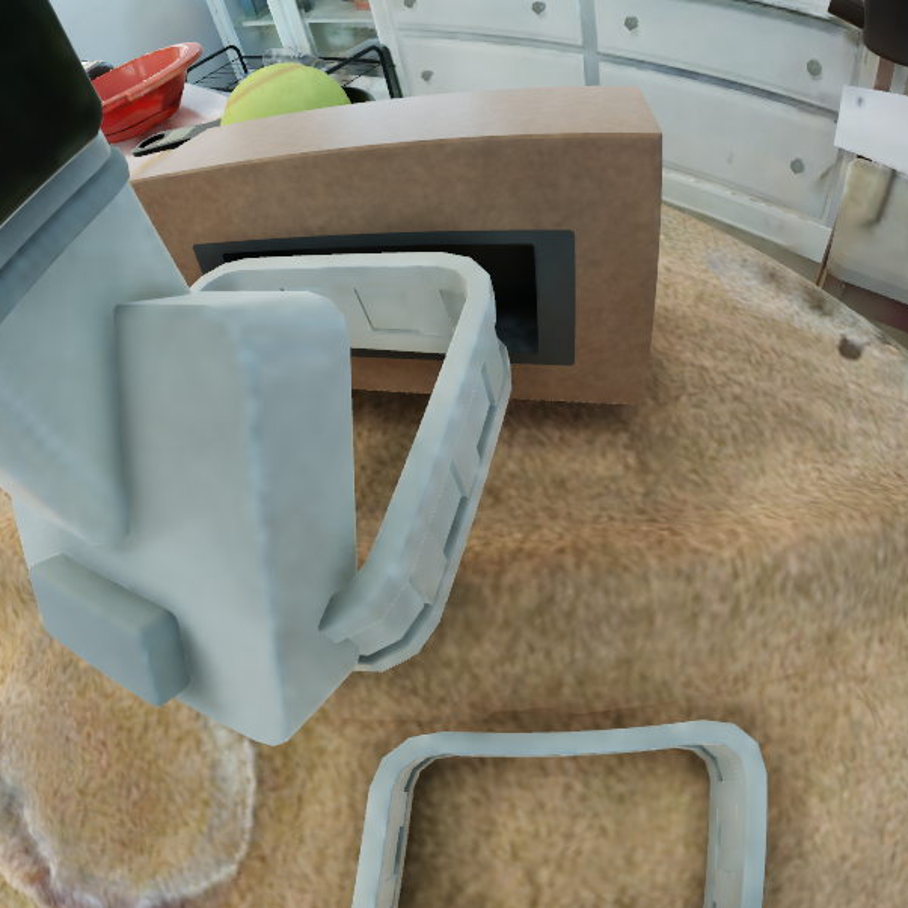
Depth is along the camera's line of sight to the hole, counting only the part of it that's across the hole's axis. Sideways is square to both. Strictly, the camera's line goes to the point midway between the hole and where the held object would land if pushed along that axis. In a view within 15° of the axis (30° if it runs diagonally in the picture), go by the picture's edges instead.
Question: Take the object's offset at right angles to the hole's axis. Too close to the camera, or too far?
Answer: Too close.

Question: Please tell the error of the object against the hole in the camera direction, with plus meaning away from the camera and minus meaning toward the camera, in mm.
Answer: -2.1 mm

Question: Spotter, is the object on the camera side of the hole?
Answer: Yes

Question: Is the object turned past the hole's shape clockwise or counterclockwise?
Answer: counterclockwise

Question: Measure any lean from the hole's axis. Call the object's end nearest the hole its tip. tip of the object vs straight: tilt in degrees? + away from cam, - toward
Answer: -12°

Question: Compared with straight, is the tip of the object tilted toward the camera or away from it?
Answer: The tip is tilted 12° toward the camera.

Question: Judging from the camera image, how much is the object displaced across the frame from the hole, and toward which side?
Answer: 4.1 mm toward the left
